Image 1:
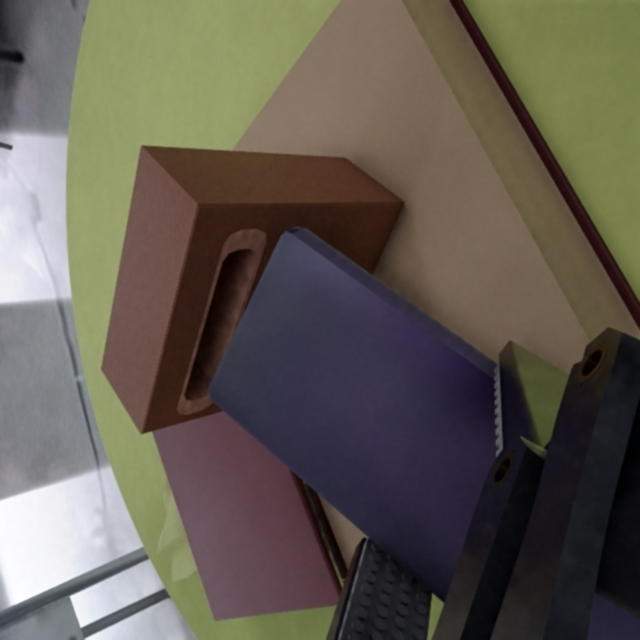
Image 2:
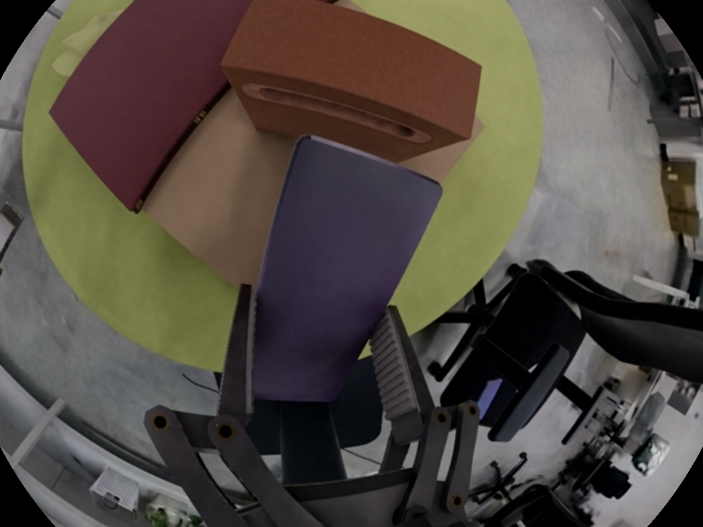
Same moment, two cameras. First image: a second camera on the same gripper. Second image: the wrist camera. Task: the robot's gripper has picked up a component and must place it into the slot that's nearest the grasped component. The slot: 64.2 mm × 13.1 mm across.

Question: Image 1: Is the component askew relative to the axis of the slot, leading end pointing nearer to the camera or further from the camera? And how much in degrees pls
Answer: 14° nearer
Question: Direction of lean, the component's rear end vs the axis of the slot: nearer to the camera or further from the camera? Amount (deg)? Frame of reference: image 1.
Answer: 14° further
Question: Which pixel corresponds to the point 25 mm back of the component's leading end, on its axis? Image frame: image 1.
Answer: (311, 362)
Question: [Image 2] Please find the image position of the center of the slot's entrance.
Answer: (338, 110)
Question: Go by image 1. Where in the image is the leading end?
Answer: (248, 312)
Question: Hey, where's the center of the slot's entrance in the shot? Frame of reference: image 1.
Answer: (218, 330)
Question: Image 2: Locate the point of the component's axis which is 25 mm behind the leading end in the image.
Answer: (356, 215)
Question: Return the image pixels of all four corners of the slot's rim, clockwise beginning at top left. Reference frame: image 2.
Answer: (257, 85), (419, 131), (406, 138), (261, 98)
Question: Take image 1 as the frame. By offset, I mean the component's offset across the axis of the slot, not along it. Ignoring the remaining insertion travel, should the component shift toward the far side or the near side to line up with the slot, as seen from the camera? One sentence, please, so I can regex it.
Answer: It should shift toward the far side.
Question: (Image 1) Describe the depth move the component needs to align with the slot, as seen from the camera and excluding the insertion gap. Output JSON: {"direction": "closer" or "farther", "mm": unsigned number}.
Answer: {"direction": "farther", "mm": 17.1}
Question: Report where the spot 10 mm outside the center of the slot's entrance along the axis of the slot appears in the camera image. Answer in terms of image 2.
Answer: (331, 133)
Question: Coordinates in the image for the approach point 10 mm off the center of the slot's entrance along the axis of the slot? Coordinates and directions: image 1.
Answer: (234, 349)
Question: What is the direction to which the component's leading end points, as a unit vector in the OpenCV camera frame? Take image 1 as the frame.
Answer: [-0.76, -0.58, 0.29]
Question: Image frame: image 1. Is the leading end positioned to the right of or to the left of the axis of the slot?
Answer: right
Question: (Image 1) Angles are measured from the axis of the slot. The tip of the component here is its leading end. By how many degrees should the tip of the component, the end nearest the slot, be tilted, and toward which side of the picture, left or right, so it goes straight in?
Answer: 10° to the right
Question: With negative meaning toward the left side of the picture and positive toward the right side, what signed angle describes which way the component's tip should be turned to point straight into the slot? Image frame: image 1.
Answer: +10°
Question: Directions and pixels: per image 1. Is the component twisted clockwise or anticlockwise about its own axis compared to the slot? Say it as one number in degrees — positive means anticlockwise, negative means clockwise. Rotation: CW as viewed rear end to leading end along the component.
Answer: -8
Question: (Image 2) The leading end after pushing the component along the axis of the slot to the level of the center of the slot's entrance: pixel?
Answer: (388, 122)
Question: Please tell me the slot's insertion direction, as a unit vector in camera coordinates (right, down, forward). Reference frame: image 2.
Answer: [0.25, -0.95, -0.16]
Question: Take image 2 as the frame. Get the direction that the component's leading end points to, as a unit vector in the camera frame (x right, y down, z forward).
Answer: [0.34, -0.84, -0.42]
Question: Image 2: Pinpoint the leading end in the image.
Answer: (379, 157)
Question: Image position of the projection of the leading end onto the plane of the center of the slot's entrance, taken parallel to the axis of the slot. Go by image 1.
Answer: (222, 283)
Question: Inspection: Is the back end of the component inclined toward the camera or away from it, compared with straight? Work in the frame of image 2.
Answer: The back end is inclined 16° away from the camera.
